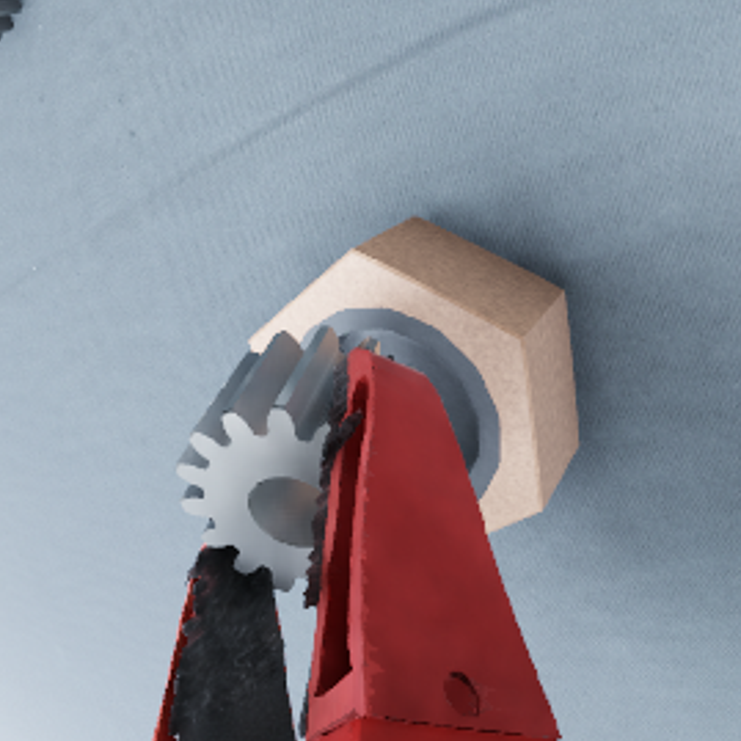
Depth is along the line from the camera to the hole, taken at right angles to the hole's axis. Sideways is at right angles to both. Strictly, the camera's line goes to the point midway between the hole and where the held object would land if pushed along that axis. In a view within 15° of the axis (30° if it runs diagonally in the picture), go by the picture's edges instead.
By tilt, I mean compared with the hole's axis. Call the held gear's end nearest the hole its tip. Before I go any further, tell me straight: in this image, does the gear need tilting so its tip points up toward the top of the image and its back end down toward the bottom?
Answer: No
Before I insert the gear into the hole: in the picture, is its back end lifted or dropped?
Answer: Dropped
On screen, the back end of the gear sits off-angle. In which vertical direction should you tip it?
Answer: Up
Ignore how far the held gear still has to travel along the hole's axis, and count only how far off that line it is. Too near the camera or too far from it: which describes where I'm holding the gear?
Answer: Too near the camera.
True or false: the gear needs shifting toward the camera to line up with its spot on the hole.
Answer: False
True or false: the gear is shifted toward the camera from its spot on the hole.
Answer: True
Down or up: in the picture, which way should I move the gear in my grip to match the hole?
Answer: down
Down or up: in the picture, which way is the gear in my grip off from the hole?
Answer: up
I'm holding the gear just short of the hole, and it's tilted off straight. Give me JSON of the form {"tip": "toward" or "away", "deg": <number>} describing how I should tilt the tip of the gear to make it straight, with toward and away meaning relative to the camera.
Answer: {"tip": "toward", "deg": 5}
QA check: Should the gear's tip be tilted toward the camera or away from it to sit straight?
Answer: The tip should be tilted 5° toward the camera.
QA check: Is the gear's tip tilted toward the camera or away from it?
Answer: The tip is tilted 5° away from the camera.
